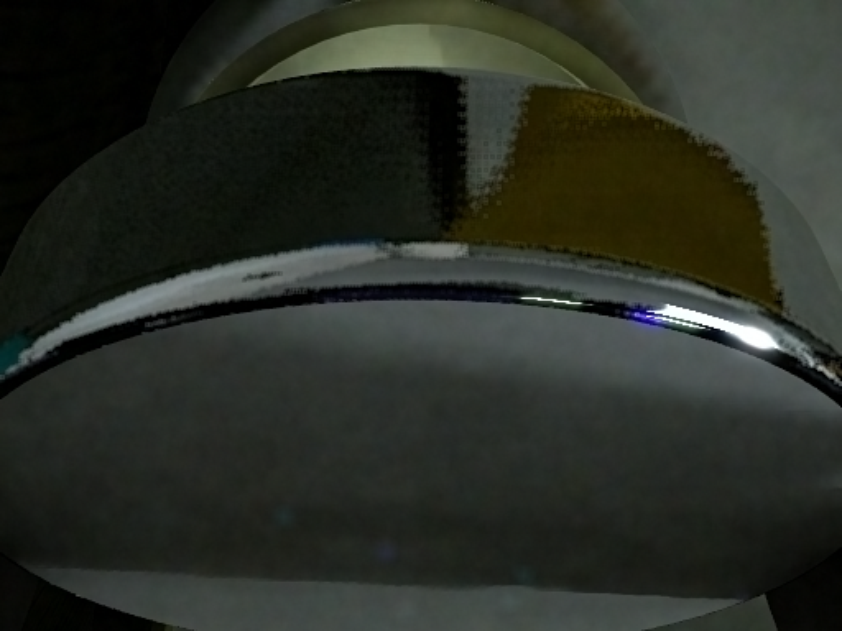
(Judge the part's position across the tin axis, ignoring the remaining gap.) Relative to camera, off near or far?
Far
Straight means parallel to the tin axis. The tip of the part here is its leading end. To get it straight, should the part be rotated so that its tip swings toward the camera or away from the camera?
Away from the camera
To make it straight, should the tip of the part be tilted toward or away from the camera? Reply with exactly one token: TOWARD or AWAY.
AWAY
